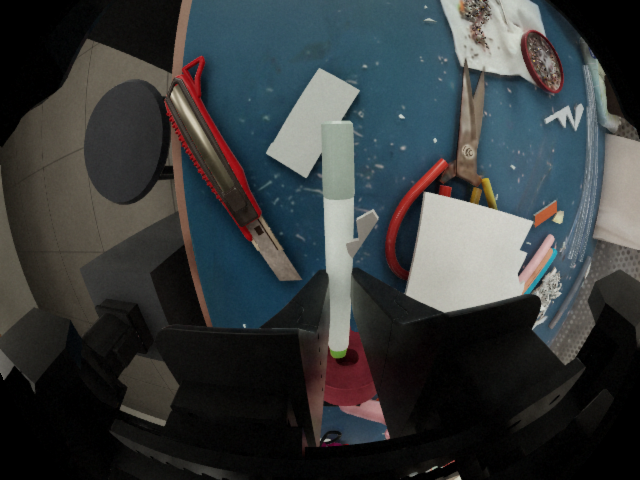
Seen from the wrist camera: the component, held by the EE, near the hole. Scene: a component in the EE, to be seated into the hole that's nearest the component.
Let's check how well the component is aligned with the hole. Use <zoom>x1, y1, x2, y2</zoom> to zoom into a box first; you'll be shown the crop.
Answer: <zoom>260, 290, 360, 390</zoom>
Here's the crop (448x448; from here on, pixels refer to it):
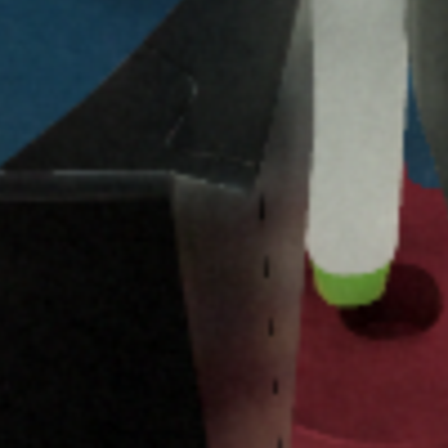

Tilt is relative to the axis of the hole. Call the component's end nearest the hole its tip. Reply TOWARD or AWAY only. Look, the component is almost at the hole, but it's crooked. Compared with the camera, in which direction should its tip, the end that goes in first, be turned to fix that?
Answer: TOWARD

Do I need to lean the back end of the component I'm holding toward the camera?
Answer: No.
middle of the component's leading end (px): (350, 282)
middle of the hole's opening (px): (389, 300)
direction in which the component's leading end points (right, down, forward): [0.04, 0.88, 0.47]
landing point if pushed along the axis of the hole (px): (350, 302)
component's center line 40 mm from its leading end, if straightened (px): (344, 46)
